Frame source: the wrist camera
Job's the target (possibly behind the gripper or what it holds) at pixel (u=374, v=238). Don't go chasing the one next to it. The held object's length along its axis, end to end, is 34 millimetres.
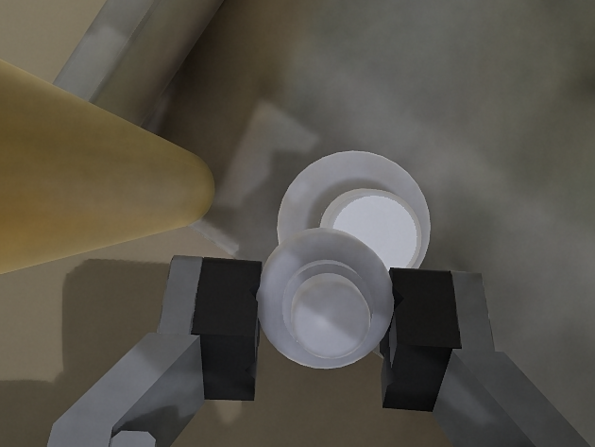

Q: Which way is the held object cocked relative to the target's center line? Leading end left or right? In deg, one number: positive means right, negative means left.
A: 0

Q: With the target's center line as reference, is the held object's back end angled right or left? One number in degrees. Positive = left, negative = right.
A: 0

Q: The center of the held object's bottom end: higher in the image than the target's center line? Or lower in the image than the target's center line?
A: Lower

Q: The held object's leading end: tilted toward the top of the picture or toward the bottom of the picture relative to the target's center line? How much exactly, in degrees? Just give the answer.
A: 0 deg

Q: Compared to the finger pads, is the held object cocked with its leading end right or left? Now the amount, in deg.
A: 0 deg

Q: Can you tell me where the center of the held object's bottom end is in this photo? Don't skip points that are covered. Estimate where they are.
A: x=321, y=289

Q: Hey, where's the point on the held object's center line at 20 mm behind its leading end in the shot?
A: x=326, y=305

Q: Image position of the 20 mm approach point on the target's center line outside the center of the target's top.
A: x=387, y=245

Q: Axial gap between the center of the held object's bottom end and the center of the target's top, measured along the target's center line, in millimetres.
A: Unclear from nearly end-on: probably 0 to 14 mm. A side view would settle it.

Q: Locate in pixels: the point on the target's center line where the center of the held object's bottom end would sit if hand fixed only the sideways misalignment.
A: x=375, y=239

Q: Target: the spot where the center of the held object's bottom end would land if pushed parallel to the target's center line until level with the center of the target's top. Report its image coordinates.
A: x=321, y=287
